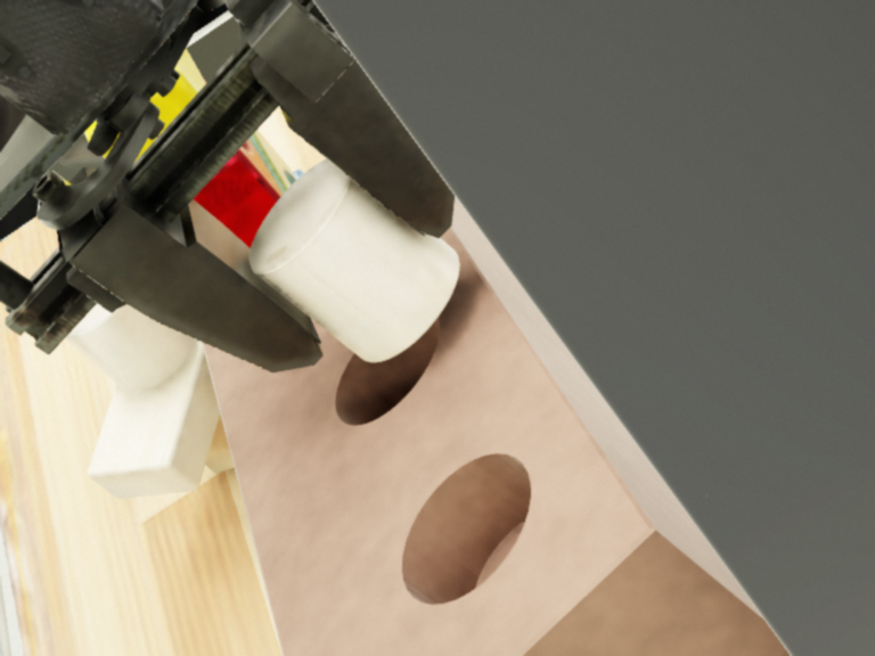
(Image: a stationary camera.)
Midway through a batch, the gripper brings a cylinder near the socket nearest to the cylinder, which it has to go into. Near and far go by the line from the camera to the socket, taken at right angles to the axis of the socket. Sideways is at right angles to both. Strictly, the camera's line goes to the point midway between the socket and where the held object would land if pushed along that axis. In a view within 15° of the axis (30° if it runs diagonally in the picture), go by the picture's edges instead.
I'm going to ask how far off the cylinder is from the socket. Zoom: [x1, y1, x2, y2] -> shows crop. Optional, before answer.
[260, 90, 670, 500]
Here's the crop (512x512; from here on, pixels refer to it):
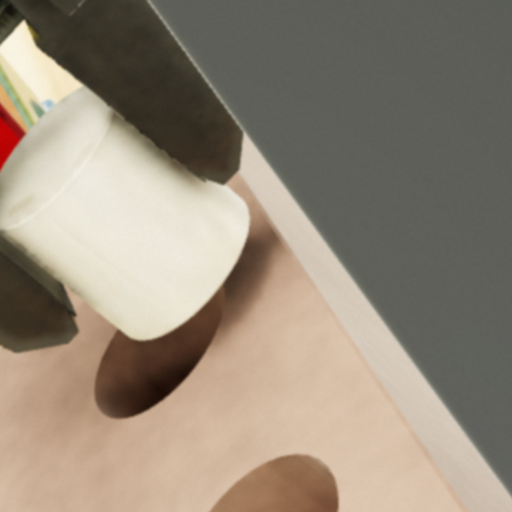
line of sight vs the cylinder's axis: 65°

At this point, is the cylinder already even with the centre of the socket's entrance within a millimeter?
no
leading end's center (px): (186, 268)
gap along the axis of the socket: 7 mm
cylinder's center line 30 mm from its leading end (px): (49, 154)
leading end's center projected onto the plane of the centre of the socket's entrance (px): (216, 293)
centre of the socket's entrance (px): (158, 342)
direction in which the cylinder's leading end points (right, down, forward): [0.69, 0.57, 0.45]

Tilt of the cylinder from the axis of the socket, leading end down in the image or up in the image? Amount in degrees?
0°

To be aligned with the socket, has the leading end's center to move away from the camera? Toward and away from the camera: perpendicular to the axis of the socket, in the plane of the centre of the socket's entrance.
yes
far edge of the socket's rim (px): (127, 316)
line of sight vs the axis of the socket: 62°

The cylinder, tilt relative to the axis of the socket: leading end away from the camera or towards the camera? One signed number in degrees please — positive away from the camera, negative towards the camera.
-2
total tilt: 2°
